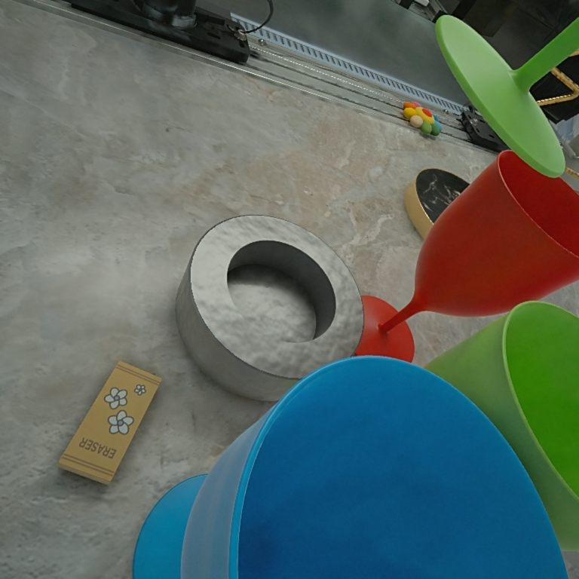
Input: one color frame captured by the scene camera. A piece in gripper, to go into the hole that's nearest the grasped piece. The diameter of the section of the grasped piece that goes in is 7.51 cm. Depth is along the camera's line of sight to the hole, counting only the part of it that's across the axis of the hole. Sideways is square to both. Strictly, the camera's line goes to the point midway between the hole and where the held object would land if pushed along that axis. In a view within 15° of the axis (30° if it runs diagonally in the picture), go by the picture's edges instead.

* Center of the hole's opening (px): (284, 287)
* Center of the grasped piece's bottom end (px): (501, 97)
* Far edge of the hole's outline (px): (311, 258)
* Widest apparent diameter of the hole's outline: 119 px
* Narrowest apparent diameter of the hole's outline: 90 px
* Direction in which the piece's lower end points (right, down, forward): [-0.55, 0.41, 0.73]
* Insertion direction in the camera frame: [-0.42, 0.51, 0.75]
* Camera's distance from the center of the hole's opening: 26.5 cm
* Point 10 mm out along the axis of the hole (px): (290, 280)
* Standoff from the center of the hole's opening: 159.2 mm
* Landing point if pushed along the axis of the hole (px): (310, 300)
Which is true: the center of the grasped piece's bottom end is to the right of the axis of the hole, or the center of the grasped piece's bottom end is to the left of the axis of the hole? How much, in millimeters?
19.2 mm right
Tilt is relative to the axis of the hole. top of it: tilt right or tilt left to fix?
left
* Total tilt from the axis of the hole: 9°
